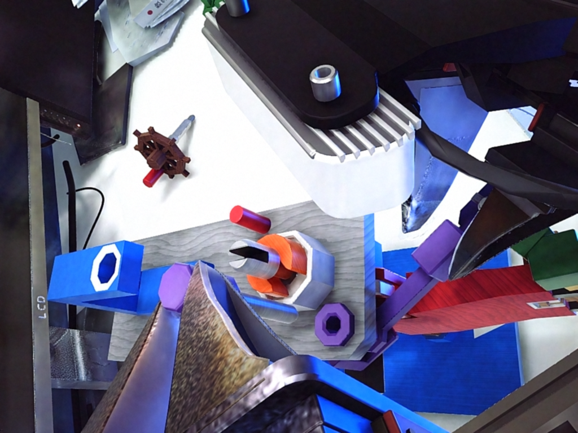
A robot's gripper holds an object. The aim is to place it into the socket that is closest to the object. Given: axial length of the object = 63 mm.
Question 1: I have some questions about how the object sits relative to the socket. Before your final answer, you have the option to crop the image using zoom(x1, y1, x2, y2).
zoom(220, 250, 370, 400)
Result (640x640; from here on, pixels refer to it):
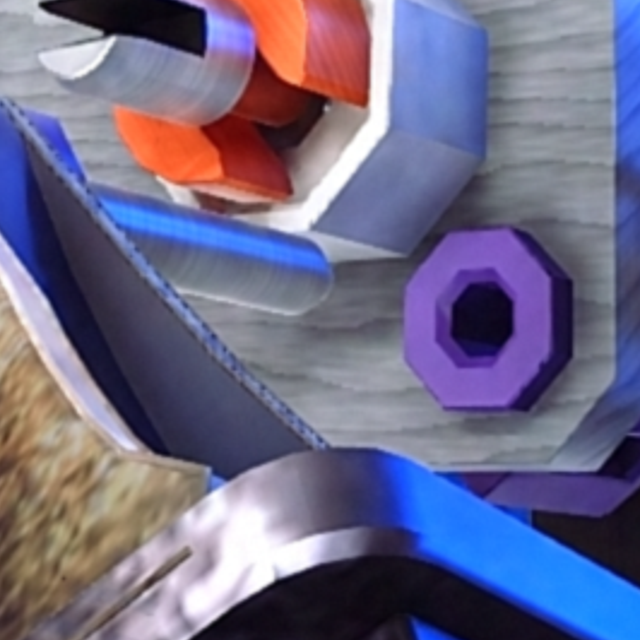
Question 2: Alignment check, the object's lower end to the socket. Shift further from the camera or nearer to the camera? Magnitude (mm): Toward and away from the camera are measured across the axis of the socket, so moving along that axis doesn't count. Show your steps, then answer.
Leading end at (316, 280), socket at (475, 317)
Gap along the axis ≈ 29.8 mm
Pushed straight in, it lands at (494, 321)
Its miss has a component of 19.1 px nearer to the camera
Scale that way ≈ 8.34 px/mm
Offset = 19.1 / 8.34 = 2.3 mm
Answer: Further, 2.3 mm
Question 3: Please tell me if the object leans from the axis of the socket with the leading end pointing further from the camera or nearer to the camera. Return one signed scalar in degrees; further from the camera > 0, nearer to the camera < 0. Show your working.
If it were straight, the object would be seen about 38° from end-on
It's seen about 34° from end-on
Its rear end leans 38 - 34 = 4° nearer to the camera, so its leading end points further from the camera
Answer: +4
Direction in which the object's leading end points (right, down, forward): [0.56, 0.29, 0.78]
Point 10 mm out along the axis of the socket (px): (419, 304)
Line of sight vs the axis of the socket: 34°
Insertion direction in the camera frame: [0.61, 0.28, 0.74]
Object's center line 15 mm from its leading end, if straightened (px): (210, 256)
